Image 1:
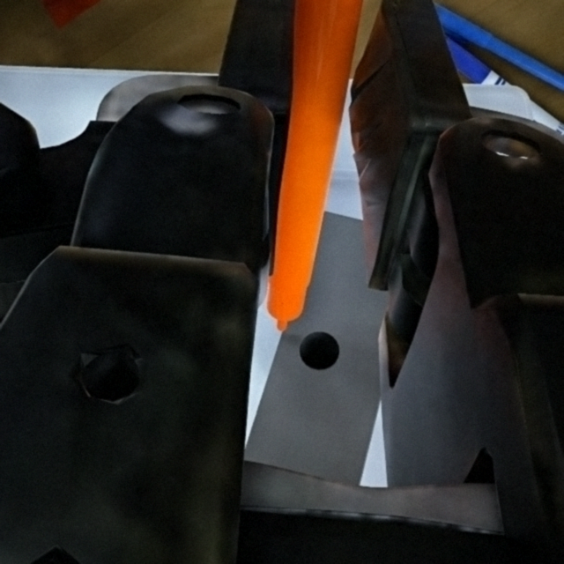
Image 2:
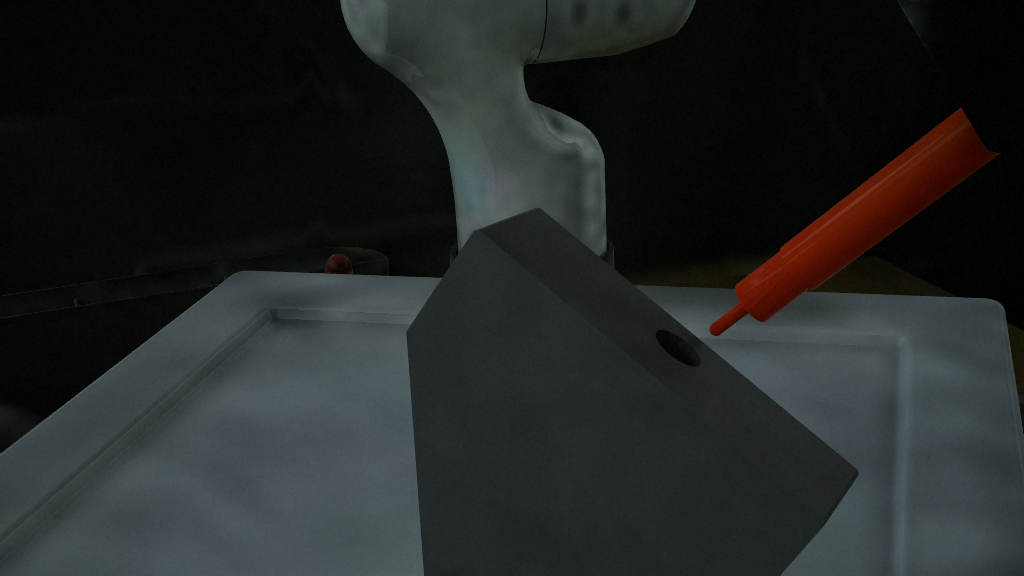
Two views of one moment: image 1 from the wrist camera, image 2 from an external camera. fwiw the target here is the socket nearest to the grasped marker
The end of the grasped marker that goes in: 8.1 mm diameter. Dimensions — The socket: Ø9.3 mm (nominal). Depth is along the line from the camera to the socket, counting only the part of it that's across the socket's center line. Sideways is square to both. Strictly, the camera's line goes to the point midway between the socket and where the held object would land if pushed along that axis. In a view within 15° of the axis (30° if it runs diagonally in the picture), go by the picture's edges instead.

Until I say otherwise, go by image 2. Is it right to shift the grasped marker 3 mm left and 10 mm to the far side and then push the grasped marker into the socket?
No. That move goes the wrong way. Swing the grasped marker's back end 13.6° left and 4.5° to the far side, pivoting on its leading end. Move the grasped marker 3 mm left and 10 mm to the near side. Then guide it straight in.
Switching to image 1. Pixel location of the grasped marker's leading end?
(281, 328)
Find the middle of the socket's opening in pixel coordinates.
(319, 350)
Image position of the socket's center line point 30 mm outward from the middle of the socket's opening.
(321, 301)
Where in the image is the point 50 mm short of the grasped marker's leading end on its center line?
(304, 172)
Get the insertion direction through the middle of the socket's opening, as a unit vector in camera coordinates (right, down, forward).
[0.04, 0.41, 0.91]
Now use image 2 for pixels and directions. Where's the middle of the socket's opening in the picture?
(678, 348)
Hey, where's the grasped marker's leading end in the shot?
(711, 333)
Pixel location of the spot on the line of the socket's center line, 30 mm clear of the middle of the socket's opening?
(782, 212)
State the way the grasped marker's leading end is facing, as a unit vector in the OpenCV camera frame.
[-0.67, 0.57, 0.49]
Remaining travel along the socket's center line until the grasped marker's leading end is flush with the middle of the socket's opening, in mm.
2 mm
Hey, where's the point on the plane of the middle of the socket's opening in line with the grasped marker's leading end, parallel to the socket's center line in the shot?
(703, 342)
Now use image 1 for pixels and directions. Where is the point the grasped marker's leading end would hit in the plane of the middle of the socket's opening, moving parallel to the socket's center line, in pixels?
(281, 331)
